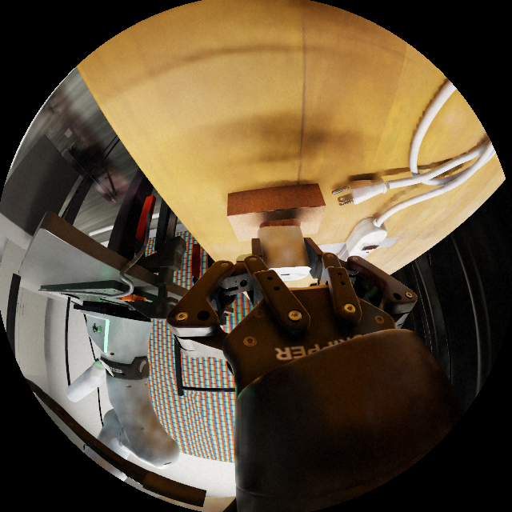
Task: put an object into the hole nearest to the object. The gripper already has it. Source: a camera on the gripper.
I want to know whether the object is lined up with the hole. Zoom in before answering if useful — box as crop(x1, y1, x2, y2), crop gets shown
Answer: crop(210, 190, 320, 300)
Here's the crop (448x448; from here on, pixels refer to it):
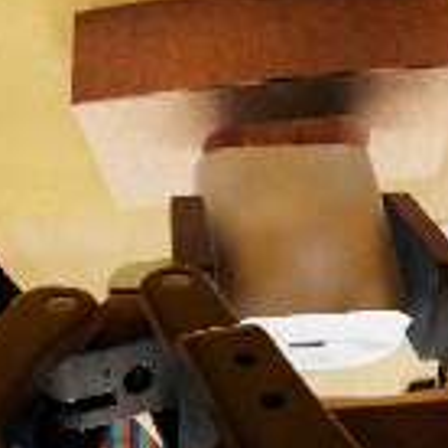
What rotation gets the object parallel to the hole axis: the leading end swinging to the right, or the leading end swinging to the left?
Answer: Right
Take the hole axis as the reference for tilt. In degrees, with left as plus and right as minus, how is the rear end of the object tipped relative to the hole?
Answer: -2°
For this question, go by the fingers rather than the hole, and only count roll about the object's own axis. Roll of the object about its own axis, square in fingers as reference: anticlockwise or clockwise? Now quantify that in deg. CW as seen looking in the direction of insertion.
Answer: 0 degrees
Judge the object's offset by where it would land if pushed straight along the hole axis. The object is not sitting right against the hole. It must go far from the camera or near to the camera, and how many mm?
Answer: Far from the camera, by 11.2 mm.
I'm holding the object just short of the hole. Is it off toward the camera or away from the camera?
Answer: It's off toward the camera.
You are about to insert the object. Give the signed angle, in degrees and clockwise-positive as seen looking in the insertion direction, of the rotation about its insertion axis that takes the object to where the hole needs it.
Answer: -9°
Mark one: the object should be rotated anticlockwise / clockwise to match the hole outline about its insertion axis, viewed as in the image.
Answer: anticlockwise
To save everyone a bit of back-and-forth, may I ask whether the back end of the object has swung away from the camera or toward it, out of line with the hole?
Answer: Toward
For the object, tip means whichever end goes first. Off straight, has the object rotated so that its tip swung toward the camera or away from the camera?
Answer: Away from the camera
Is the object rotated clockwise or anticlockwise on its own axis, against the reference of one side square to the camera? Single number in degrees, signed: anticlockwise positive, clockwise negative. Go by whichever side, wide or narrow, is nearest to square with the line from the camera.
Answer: -13
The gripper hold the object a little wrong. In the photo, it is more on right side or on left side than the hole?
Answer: Left side
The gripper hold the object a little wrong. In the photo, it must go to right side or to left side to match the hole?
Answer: Right side
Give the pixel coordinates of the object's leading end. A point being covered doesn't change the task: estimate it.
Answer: [272, 130]
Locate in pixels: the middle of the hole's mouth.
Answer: [286, 151]
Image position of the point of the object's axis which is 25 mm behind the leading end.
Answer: [286, 213]
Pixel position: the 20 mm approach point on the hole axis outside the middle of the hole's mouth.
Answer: [296, 220]
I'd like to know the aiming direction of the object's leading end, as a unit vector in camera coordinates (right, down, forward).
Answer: [-0.07, -0.86, 0.51]
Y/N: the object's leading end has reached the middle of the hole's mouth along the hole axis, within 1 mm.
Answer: Yes
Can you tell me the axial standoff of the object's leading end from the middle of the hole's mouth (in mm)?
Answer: 0.2 mm
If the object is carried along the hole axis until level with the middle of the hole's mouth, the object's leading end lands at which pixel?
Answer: [272, 129]
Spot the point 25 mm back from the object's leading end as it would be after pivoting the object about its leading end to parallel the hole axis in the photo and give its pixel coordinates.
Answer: [284, 220]
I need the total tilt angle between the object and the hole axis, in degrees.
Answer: 7 degrees
